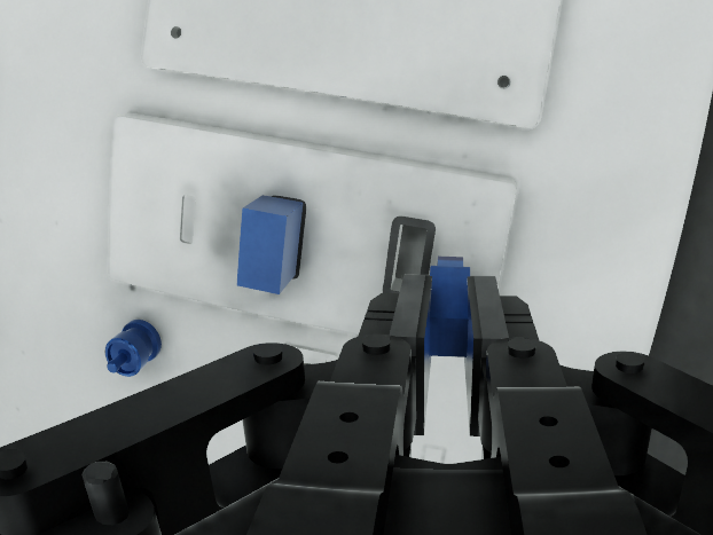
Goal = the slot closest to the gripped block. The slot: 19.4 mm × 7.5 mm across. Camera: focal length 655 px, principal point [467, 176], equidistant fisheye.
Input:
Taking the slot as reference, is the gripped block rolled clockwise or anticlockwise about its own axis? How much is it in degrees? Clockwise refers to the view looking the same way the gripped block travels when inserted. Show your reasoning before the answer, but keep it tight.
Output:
Across its leading end, its midline runs from [436, 287] to [461, 288]
Matched to the slot, that would run from [436, 286] to [461, 290]
So it's rolled about 7° anticlockwise
So: 7° anticlockwise
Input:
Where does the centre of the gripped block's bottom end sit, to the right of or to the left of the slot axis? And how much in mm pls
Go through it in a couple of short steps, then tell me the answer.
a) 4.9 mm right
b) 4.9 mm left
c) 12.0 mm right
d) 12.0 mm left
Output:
Leading end at [449, 288], slot at [408, 260]
Gap along the axis ≈ 9.7 mm
Pushed straight in, it lands at [450, 276]
Its miss has a component of 44.4 px to the right
Scale that way ≈ 3.71 px/mm
Offset = 44.4 / 3.71 = 12.0 mm
So: c
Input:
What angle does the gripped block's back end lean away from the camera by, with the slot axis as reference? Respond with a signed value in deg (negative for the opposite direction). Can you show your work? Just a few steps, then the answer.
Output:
Leading end at [449, 288]
20 mm back along its center line: [448, 324]
If it were straight, that would be at [445, 318]
The difference has a component of 5.4 px further from the camera
At about 4.0 px/mm, that's 5.4 / 4.0 = 1.4 mm
Its back end leans asin(1.4 / 20) = 4° that way, so its leading end points nearer to the camera
So: +4
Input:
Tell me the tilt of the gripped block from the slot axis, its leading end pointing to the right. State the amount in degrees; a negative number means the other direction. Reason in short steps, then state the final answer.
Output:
Leading end at [449, 288]
20 mm back along its center line: [448, 324]
If it were straight, that would be at [445, 318]
The difference has a component of 3.9 px to the right
At about 4.39 px/mm, that's 3.9 / 4.39 = 0.9 mm
Its back end leans asin(0.9 / 20) = 3° that way, so its leading end points to the left
So: -3
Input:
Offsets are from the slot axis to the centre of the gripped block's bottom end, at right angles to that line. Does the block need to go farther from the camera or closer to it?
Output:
Closer to the camera, by 1.9 mm.
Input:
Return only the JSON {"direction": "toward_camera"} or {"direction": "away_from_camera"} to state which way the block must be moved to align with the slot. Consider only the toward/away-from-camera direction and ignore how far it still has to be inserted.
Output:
{"direction": "toward_camera"}
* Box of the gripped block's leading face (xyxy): [435, 255, 463, 319]
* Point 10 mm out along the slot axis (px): [404, 272]
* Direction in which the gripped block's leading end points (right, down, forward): [-0.02, -0.26, 0.97]
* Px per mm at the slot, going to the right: 3.7
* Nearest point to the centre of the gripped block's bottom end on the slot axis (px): [404, 271]
